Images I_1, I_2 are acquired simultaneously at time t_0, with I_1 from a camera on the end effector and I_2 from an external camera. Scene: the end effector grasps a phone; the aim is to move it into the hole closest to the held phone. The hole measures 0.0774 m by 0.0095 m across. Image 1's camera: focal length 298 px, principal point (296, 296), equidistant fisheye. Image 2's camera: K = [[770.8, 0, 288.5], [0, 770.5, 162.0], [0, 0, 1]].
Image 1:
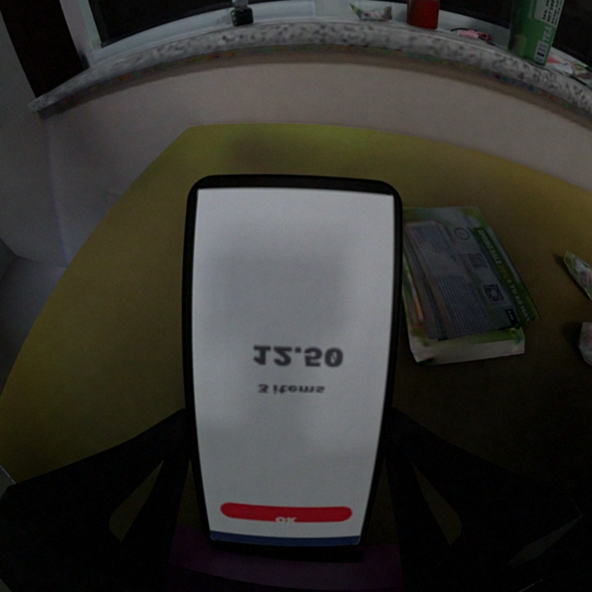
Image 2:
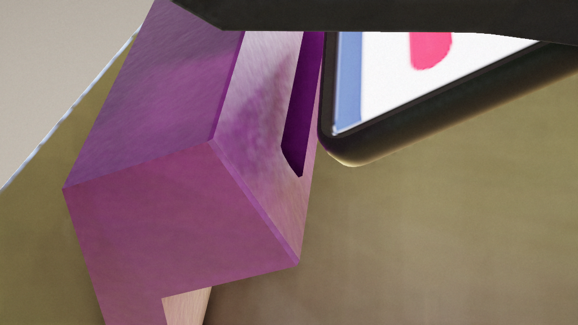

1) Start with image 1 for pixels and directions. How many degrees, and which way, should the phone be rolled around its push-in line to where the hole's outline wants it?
6° clockwise.
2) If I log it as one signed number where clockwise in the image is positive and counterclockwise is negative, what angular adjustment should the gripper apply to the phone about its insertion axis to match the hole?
6°
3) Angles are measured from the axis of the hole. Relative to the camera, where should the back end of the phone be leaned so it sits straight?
Away from the camera
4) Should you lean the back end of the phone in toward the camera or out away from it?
away
